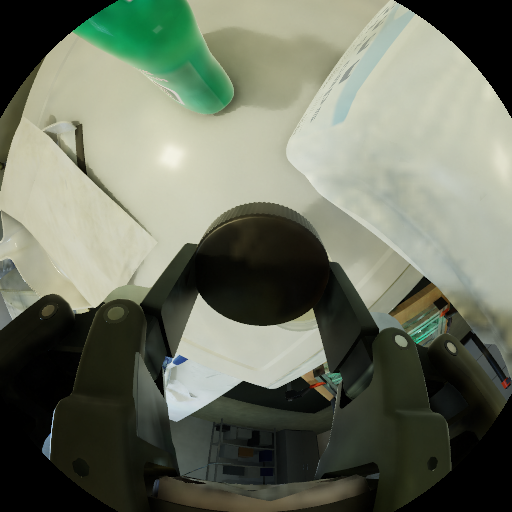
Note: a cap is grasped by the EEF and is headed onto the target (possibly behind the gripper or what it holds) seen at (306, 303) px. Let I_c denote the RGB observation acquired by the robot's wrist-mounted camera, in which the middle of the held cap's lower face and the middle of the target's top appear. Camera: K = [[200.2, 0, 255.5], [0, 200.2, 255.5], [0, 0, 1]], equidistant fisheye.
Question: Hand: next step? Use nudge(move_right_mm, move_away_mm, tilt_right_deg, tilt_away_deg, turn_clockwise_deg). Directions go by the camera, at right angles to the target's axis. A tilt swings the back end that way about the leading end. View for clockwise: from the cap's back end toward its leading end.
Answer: nudge(16.7, 31.9, 3, -5, 0)
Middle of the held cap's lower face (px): (261, 262)
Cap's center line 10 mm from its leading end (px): (260, 277)
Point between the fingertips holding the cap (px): (259, 270)
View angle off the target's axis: 41°
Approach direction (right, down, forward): [0.02, -0.44, 0.90]
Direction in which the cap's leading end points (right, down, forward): [0.05, -0.52, 0.85]

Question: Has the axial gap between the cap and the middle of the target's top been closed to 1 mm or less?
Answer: No
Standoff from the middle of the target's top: 6.8 mm
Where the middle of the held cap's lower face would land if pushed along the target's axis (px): (261, 255)
